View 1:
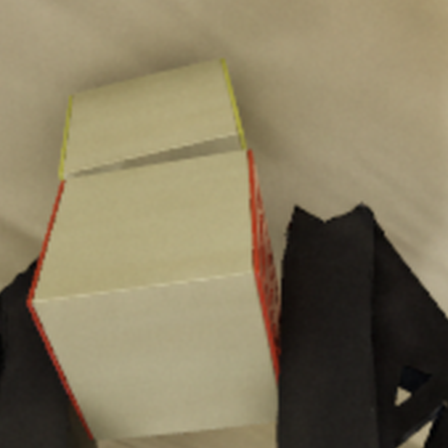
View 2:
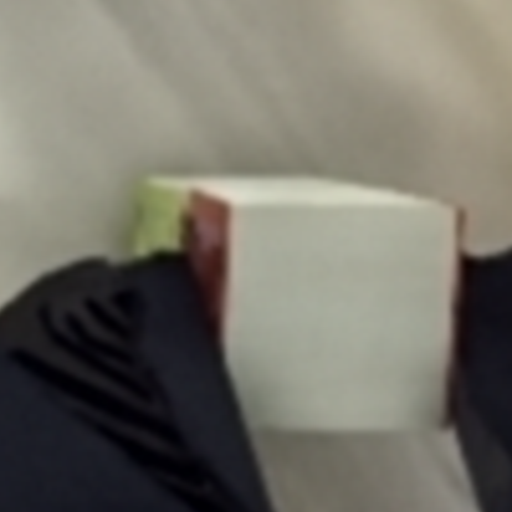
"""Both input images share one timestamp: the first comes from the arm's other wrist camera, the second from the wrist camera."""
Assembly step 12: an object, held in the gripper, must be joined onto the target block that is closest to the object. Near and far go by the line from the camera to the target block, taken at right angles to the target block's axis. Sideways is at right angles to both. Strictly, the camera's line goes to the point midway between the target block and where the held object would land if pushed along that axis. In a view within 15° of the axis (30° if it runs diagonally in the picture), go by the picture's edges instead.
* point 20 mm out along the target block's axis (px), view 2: [322, 307]
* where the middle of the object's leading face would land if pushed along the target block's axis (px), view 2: [279, 285]
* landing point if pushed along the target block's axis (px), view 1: [174, 223]
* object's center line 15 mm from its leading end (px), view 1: [170, 299]
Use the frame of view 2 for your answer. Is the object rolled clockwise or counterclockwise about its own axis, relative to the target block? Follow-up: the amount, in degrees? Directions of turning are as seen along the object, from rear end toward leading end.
1° clockwise
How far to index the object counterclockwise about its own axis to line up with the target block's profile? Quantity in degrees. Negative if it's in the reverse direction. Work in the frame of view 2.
+1
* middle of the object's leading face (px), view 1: [175, 237]
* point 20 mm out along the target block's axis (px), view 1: [177, 305]
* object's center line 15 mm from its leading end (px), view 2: [312, 303]
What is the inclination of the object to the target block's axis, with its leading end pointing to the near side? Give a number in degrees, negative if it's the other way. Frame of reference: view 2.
-5
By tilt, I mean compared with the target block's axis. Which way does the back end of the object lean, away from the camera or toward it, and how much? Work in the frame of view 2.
Toward the camera, 5 degrees.
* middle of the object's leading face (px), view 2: [287, 289]
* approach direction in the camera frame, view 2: [-0.13, -0.15, 0.98]
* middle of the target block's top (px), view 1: [171, 225]
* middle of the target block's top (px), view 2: [276, 287]
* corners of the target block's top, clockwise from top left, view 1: [57, 175], [243, 130], [274, 271], [108, 307]
